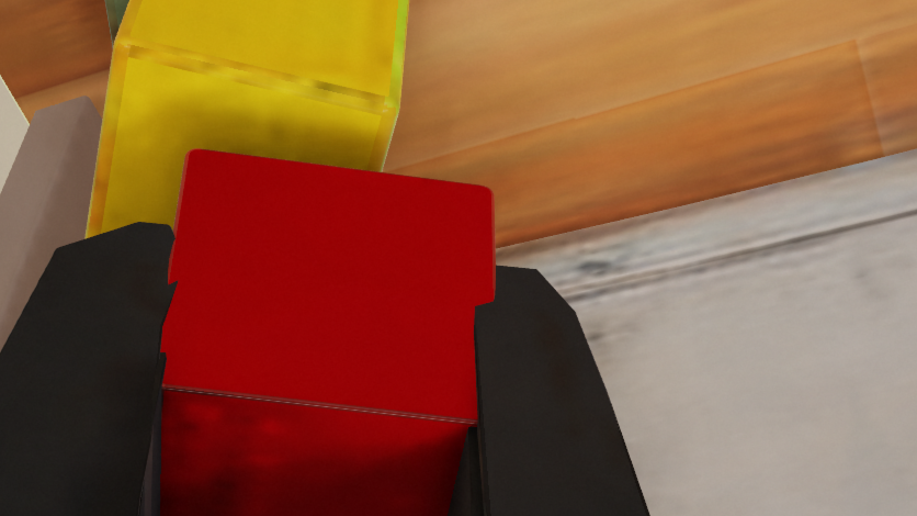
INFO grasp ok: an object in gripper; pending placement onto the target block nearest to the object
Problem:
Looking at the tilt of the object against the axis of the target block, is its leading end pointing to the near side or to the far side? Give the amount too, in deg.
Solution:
near side, 8°
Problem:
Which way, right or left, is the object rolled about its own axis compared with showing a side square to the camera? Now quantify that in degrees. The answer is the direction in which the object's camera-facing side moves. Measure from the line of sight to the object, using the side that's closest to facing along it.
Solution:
right, 4°
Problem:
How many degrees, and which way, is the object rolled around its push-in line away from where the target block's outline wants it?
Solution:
5° counterclockwise.
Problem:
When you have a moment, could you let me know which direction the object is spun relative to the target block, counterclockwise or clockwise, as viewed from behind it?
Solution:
Counterclockwise
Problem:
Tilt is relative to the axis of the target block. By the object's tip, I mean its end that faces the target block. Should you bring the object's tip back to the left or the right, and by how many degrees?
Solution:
The right, 3°
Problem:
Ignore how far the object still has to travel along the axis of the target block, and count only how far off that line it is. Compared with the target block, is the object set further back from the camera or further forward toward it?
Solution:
Further back
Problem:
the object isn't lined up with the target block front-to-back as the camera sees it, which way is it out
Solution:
back, away from the camera
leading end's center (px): (324, 264)
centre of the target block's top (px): (233, 190)
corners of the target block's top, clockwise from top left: (112, 40), (402, 108), (340, 323), (78, 266)
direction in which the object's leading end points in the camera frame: [0.01, -0.72, 0.69]
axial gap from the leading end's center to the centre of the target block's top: 7.5 mm
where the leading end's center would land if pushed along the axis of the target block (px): (331, 219)
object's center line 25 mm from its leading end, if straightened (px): (299, 440)
